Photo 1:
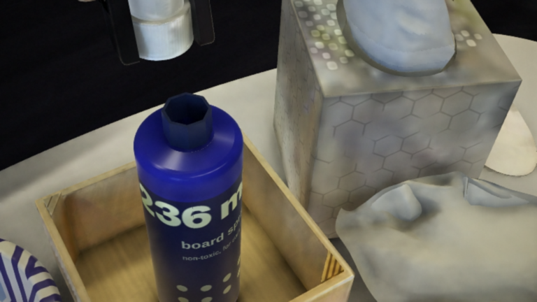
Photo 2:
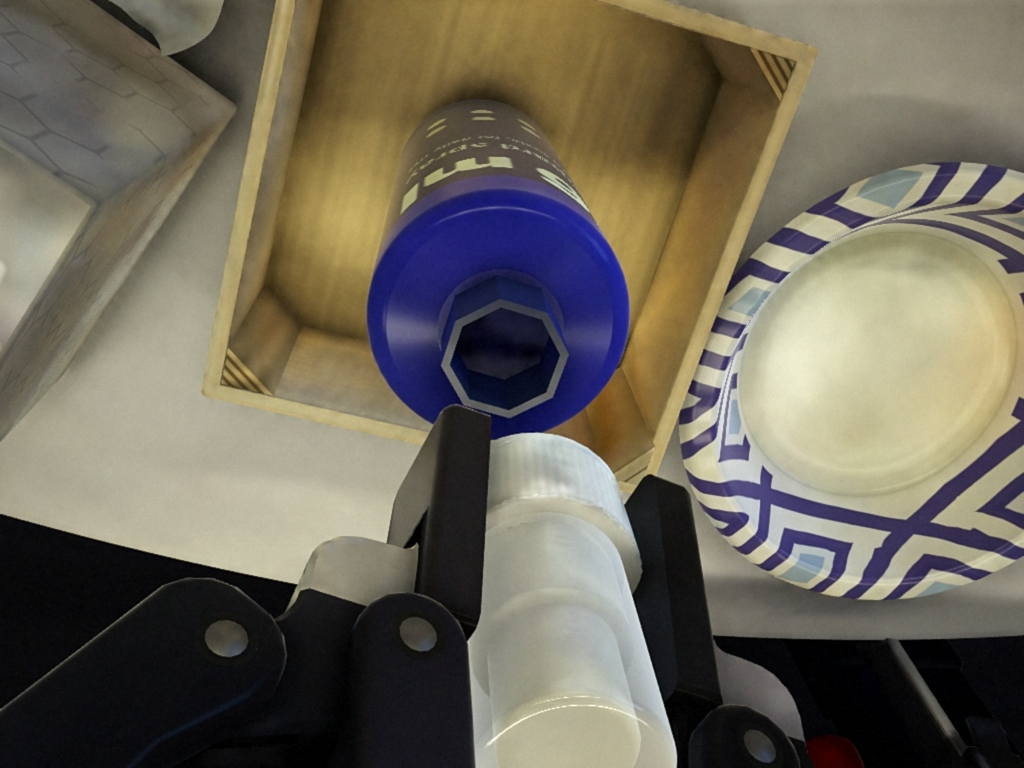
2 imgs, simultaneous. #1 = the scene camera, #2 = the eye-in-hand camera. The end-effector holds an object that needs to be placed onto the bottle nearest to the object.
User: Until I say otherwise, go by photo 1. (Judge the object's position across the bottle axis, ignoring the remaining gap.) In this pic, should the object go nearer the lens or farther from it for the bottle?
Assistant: Nearer
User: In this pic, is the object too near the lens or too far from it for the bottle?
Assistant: Too far
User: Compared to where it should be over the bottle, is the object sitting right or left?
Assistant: left
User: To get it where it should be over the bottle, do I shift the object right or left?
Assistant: right
